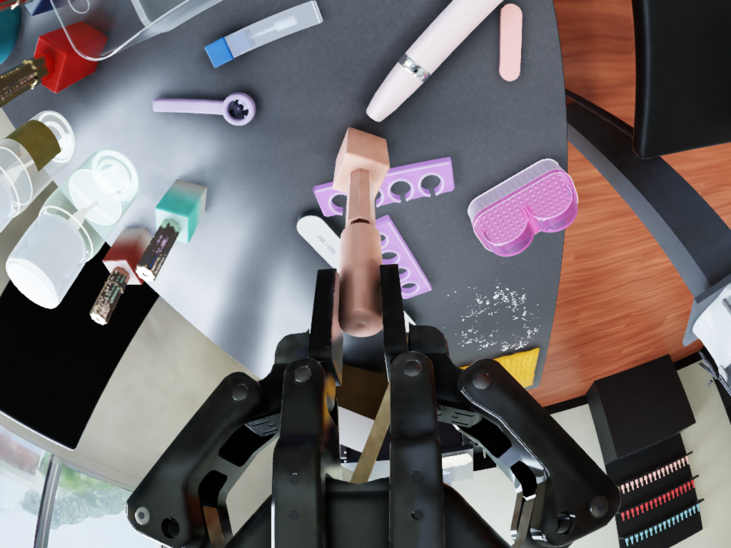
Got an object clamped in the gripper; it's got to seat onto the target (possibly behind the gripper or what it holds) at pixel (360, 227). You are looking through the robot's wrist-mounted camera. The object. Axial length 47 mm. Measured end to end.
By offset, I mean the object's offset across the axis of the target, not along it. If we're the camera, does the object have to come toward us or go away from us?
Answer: toward us

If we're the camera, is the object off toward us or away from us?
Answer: away from us

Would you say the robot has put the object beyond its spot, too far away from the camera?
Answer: Yes

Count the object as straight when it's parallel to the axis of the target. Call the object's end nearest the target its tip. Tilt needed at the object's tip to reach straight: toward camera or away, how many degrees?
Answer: Toward, 2°
